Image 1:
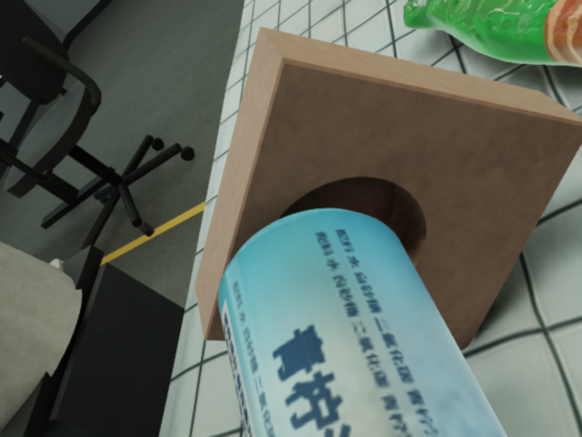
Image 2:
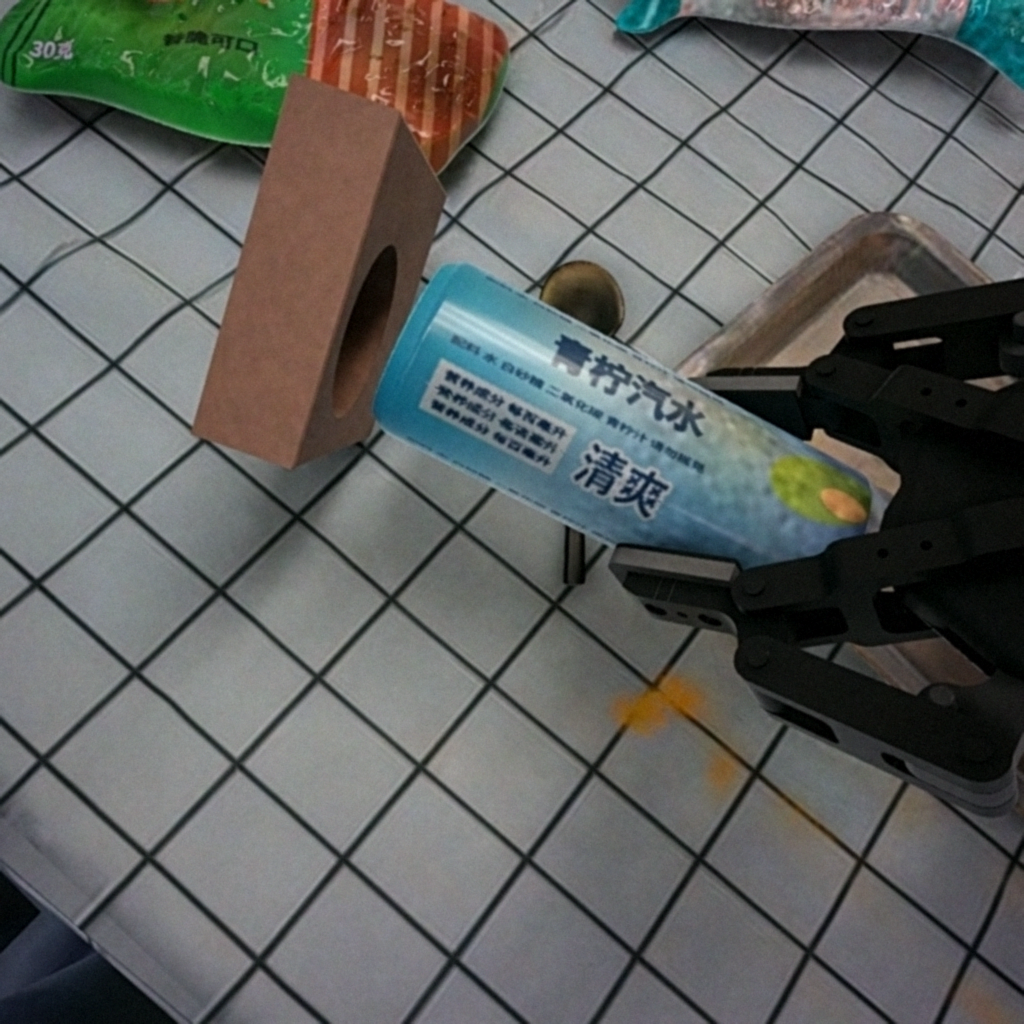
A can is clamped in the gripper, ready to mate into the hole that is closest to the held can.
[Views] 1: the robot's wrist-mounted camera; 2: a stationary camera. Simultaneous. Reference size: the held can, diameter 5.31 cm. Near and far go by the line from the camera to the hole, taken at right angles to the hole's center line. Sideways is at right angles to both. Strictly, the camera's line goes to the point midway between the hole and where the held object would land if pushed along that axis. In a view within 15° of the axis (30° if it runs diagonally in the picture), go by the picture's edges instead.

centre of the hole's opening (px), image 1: [346, 252]
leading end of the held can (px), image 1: [308, 270]
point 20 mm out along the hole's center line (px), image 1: [367, 292]
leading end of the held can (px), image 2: [408, 339]
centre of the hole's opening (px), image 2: [366, 333]
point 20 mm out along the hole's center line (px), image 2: [428, 355]
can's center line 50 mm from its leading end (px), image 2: [564, 420]
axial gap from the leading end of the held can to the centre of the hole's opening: 15.9 mm
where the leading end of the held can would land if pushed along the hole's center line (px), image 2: [355, 320]
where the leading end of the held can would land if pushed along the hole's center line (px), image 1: [294, 239]
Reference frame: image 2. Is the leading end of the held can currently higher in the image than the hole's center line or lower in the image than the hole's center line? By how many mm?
higher, 2.4 mm
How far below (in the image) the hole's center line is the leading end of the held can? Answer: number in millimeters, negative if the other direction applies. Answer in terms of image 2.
-2.4
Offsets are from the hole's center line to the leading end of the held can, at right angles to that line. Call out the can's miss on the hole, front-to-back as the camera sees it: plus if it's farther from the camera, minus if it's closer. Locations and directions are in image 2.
-18.6 mm
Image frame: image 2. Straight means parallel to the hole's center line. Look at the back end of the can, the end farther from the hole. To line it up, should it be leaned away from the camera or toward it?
Toward it
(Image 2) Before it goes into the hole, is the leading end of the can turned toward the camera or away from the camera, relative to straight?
toward
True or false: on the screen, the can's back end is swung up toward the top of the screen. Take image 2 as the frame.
False
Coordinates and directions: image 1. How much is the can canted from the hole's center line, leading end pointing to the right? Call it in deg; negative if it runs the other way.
3
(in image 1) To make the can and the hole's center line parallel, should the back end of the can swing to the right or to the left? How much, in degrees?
right, 3°
